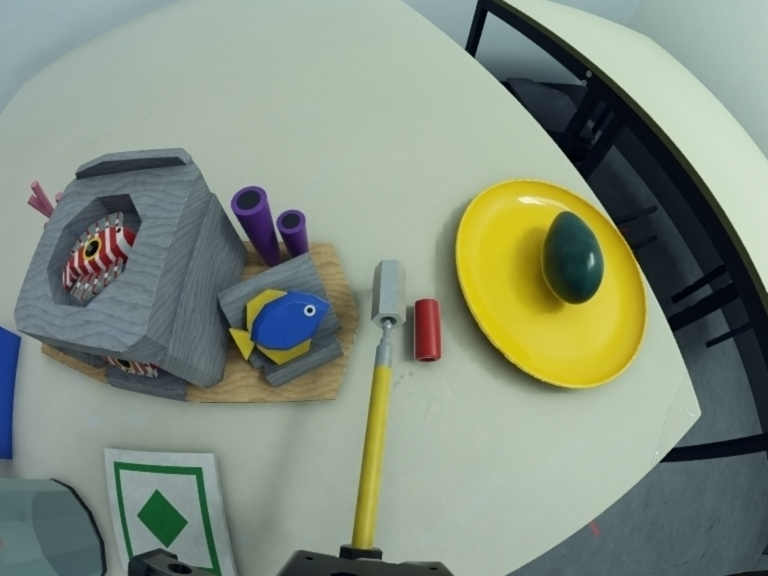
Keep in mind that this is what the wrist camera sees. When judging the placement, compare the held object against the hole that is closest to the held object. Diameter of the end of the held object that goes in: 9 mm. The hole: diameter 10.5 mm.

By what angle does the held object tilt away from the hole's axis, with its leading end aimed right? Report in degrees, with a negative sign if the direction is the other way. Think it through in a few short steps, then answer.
Leading end at [388, 320]
50 mm back along its center line: [378, 405]
If it were straight, that would be at [384, 406]
The difference has a component of 6.1 px left
At about 2.05 px/mm, that's 6.1 / 2.05 = 3.0 mm
Its back end leans asin(3.0 / 50) = 3° that way, so its leading end points right
=> 3
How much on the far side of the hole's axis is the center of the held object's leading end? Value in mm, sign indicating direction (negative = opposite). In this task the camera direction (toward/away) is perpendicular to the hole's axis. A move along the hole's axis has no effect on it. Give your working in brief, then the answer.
Leading end at [388, 320], hole at [388, 321]
Gap along the axis ≈ 6.2 mm
Pushed straight in, it lands at [388, 311]
Its miss has a component of 9.9 px towards the camera
Scale that way ≈ 0.91 px/mm
Offset = 9.9 / 0.91 = 10.9 mm
=> -10.9
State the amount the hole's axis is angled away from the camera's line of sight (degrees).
59°
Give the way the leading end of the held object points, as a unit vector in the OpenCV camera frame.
[0.10, -0.78, 0.61]
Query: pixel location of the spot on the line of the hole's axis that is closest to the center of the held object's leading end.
[387, 330]
